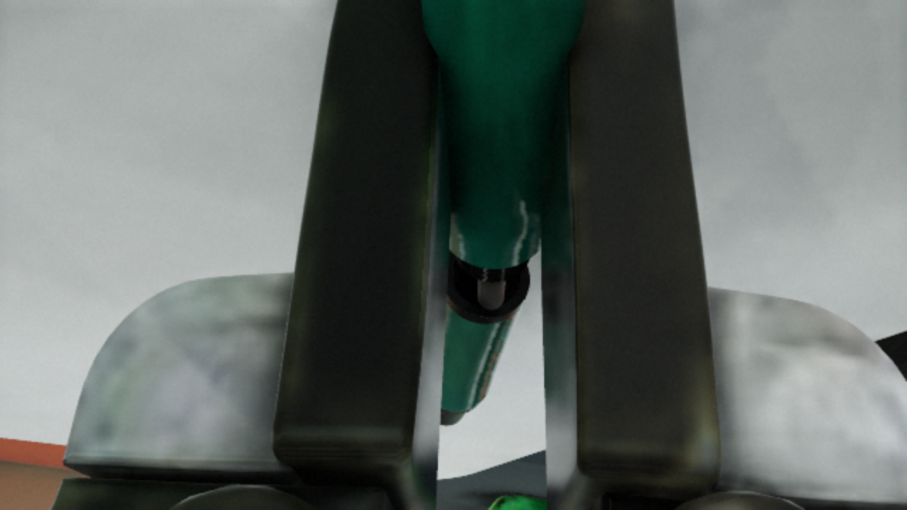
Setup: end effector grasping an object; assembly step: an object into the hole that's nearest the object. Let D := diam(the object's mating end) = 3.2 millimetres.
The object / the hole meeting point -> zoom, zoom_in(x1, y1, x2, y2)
zoom_in(330, 160, 620, 450)
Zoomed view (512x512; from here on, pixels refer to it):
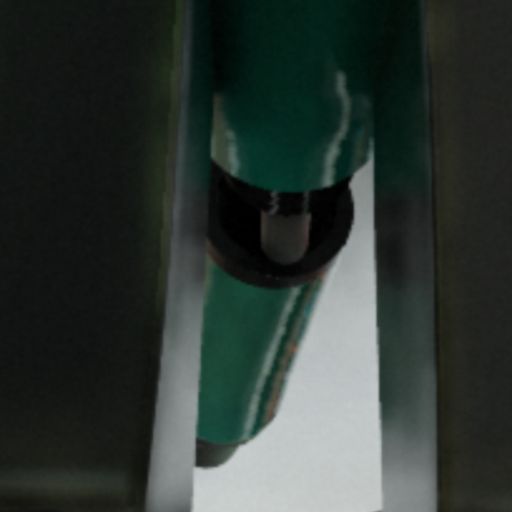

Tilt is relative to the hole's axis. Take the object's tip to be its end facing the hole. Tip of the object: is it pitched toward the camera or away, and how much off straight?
Away, 7°

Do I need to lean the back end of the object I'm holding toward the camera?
No.

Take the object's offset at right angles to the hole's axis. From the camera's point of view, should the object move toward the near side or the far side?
Toward the far side.

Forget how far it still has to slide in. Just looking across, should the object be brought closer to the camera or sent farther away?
farther away

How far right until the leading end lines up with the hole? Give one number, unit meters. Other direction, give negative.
-0.001

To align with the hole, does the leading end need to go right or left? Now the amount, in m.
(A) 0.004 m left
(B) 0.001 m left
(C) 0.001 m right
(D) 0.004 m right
B

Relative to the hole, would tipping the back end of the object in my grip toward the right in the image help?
Yes

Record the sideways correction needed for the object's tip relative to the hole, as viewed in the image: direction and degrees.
Left, 5°
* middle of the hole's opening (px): [275, 204]
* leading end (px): [284, 242]
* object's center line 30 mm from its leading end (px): [293, 37]
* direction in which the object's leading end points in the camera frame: [0.03, 0.39, 0.92]
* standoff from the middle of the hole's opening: 0.001 m
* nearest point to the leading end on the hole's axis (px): [277, 199]
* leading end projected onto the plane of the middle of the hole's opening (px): [283, 247]
